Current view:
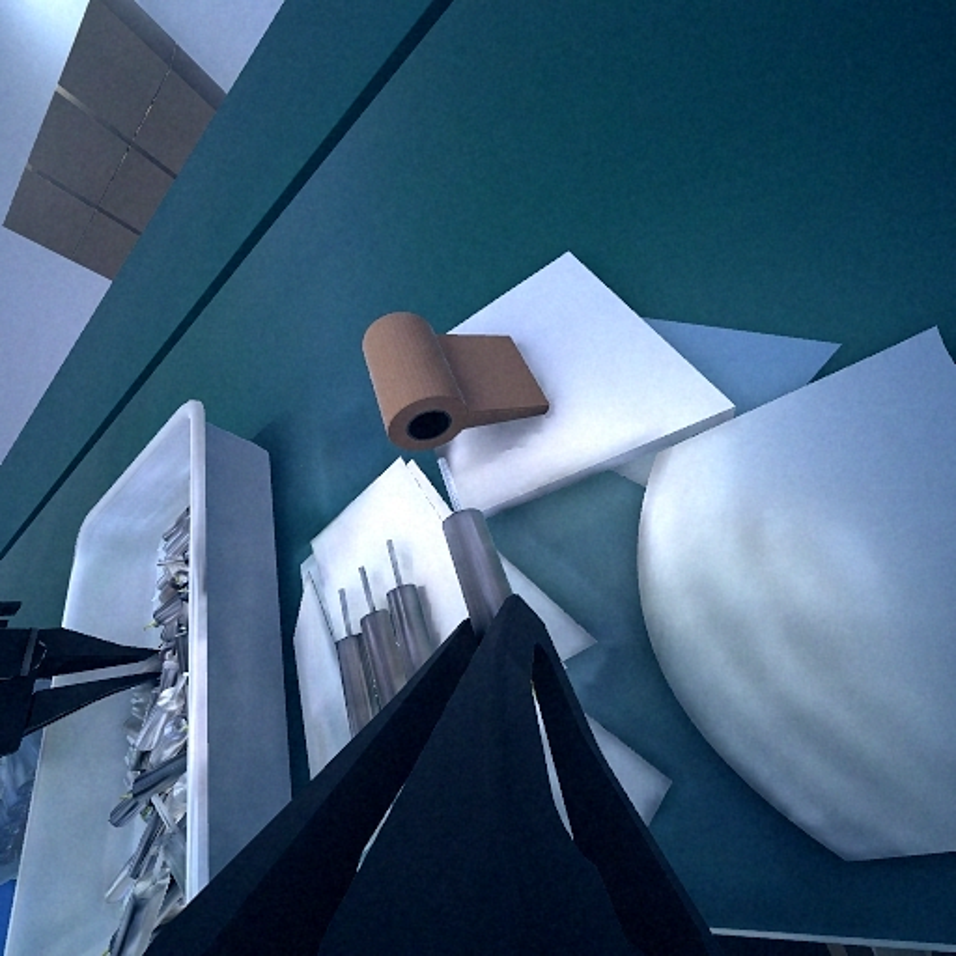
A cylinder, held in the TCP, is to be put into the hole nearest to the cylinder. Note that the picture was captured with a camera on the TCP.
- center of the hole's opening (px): [429, 425]
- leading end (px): [441, 459]
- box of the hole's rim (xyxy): [409, 411, 449, 438]
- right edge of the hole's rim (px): [448, 419]
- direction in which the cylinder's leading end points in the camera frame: [-0.32, -0.79, 0.52]
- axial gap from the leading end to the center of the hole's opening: 15.2 mm
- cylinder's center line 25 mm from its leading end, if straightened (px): [462, 517]
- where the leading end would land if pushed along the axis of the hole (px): [430, 429]

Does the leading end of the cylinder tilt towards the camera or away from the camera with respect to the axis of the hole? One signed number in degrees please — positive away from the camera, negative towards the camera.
+5

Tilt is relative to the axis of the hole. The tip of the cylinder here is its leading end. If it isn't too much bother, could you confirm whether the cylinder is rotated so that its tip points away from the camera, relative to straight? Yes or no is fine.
Yes

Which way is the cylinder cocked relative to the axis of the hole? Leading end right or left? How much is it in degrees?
1° right

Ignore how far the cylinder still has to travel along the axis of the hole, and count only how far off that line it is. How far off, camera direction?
2.2 mm too far from the camera.

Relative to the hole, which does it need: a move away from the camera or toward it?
toward
